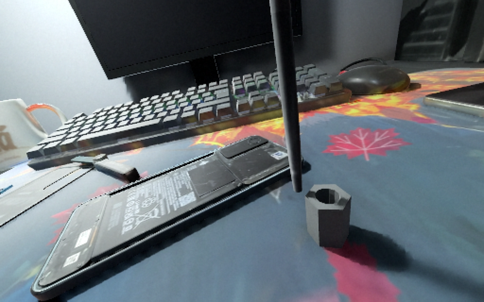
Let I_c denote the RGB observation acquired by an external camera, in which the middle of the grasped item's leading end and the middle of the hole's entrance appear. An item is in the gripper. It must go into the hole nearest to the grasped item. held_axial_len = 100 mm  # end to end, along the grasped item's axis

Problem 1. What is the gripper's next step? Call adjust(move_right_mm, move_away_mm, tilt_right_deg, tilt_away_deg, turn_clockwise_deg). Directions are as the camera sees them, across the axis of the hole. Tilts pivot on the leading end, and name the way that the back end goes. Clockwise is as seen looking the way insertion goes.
adjust(11.3, -2.7, 0, 0, 0)
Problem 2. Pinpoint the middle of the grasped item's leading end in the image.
(297, 189)
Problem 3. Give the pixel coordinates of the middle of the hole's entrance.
(327, 195)
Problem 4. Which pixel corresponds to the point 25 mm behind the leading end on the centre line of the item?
(292, 137)
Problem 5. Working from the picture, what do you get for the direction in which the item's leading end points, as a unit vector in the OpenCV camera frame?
[0.21, 0.87, 0.44]
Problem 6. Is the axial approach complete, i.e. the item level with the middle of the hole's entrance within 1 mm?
Yes
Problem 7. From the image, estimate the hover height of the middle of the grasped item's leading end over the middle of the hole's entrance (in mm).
1
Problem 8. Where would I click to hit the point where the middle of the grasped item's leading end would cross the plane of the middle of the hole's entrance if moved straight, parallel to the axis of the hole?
(298, 190)
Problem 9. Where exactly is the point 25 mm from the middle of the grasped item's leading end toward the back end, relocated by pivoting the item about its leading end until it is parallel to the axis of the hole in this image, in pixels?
(293, 137)
